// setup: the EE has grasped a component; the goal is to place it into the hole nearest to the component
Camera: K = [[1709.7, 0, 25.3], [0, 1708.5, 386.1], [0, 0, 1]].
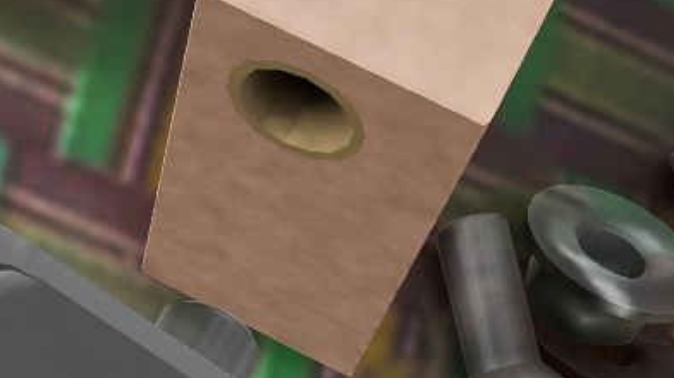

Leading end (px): (216, 325)
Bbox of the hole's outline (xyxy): [238, 69, 353, 152]
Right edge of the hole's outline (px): (350, 142)
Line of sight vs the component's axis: 67°
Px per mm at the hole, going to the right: 9.5
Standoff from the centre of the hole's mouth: 29 mm
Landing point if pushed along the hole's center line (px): (346, 95)

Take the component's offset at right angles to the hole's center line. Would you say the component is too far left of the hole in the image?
No

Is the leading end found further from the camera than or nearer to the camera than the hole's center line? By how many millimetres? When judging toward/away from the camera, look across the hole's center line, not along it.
Nearer, 7 mm
